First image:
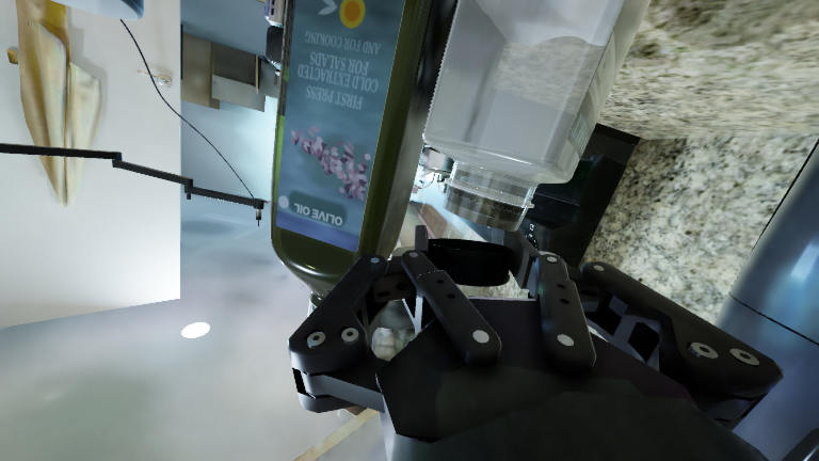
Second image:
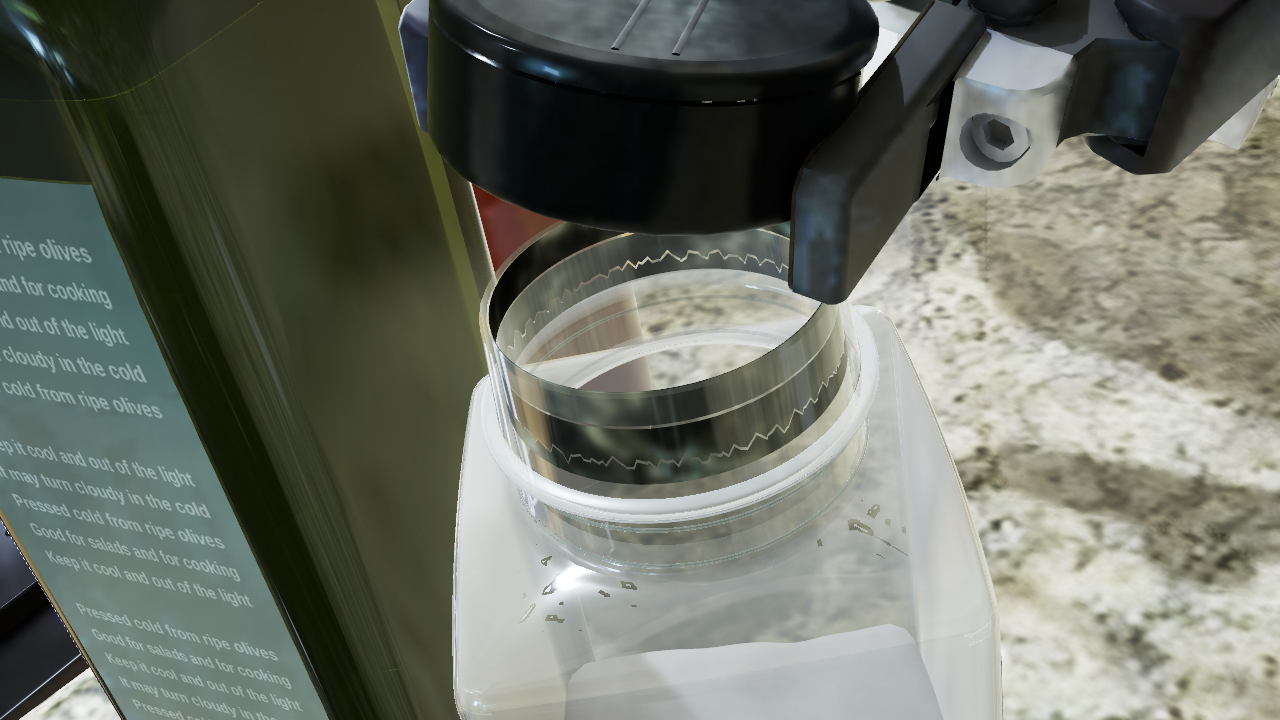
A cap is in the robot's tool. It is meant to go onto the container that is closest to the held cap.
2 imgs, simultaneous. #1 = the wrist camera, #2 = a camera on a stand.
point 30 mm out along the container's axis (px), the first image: (464, 259)
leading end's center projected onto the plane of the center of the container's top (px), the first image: (475, 218)

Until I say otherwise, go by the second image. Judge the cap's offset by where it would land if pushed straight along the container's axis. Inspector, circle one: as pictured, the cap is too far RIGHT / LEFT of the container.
Right

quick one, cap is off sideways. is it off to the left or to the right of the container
to the right
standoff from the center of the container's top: 17.4 mm
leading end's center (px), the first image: (466, 244)
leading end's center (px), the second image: (641, 135)
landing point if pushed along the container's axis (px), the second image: (661, 247)
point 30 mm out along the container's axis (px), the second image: (619, 72)
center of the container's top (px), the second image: (657, 279)
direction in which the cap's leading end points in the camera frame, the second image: [-0.09, 0.83, 0.55]

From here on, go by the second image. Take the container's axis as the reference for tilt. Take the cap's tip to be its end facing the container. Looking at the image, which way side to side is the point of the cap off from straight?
Left

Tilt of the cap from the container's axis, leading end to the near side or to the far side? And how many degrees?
near side, 2°

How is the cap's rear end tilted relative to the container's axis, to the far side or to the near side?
far side

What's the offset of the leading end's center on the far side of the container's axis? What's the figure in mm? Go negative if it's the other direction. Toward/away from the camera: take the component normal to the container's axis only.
7.7

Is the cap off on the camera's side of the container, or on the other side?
the other side
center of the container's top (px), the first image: (478, 217)
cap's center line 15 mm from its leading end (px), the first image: (464, 267)
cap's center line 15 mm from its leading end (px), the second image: (653, 23)
